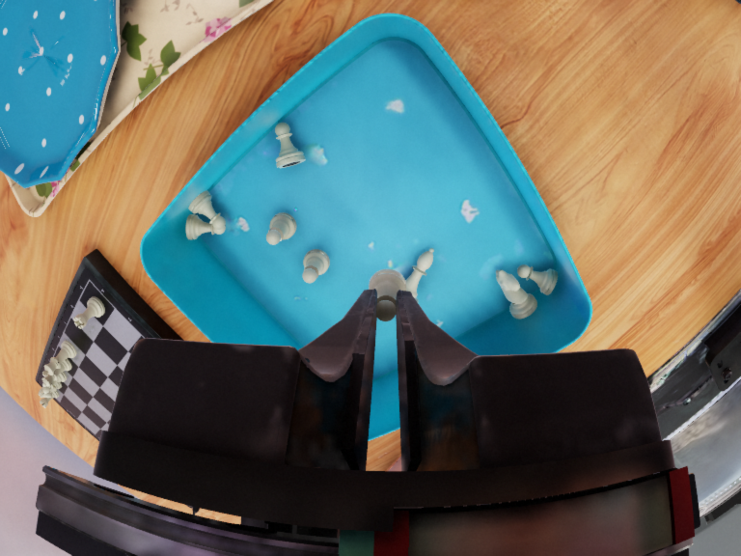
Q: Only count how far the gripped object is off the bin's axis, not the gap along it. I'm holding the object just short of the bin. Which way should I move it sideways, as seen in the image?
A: Left.
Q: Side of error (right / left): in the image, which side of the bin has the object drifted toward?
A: Right
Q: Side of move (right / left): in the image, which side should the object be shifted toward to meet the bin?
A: Left
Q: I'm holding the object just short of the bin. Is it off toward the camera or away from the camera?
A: It's off toward the camera.
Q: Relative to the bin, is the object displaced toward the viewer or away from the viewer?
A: Toward the viewer
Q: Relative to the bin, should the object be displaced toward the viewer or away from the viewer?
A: Away from the viewer
